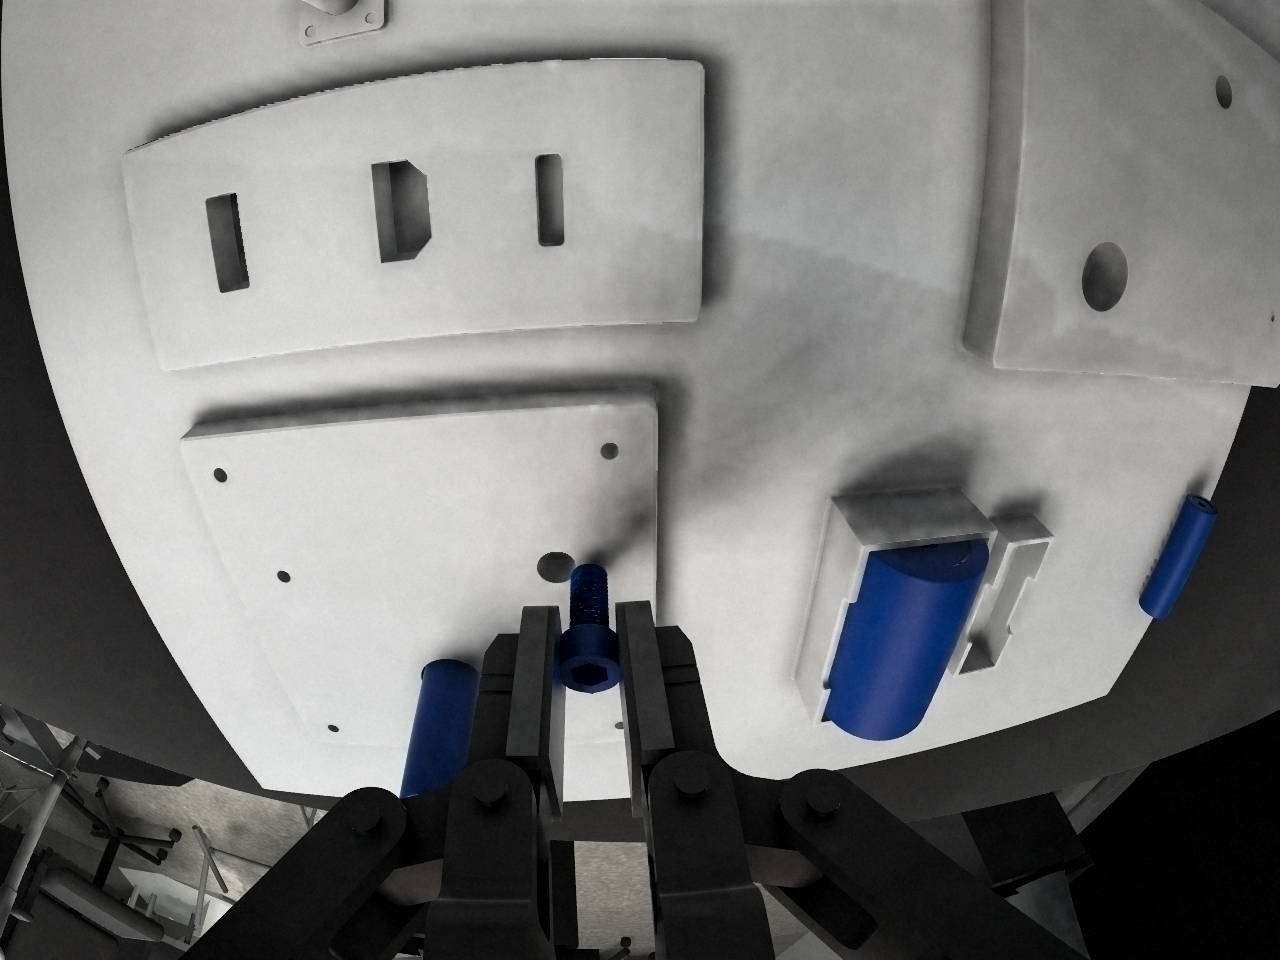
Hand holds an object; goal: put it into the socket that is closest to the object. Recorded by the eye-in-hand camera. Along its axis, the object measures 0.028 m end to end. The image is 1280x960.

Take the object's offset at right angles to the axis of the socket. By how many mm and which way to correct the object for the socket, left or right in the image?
7.3 mm left
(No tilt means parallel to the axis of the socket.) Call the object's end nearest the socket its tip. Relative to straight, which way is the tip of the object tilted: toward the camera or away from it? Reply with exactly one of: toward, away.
toward
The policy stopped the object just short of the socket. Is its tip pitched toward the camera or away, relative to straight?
Its tip is pitched toward the camera.
